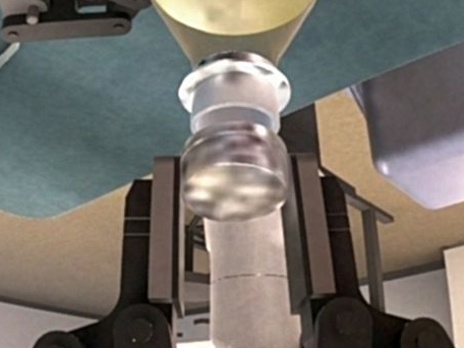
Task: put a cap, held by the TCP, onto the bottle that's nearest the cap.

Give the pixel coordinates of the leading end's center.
x=233, y=157
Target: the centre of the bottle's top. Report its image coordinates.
x=235, y=128
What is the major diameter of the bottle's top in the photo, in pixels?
89
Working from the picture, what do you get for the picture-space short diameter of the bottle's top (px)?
46
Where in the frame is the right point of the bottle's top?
x=280, y=128
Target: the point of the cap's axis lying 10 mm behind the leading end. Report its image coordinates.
x=235, y=188
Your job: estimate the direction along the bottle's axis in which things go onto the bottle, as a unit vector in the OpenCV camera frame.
[0.00, -0.92, 0.40]
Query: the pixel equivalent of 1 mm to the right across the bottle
3.6
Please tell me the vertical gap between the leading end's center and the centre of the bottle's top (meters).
0.0103
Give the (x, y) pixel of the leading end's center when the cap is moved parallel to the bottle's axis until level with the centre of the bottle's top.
x=233, y=123
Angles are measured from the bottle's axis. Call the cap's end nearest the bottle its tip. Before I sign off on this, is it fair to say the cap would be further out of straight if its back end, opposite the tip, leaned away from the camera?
No
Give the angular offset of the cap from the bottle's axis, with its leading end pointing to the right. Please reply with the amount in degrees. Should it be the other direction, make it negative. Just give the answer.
-2
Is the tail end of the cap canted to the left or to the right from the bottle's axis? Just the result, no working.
right
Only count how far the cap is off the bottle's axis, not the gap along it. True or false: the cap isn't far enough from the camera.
True
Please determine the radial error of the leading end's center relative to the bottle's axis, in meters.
0.0026
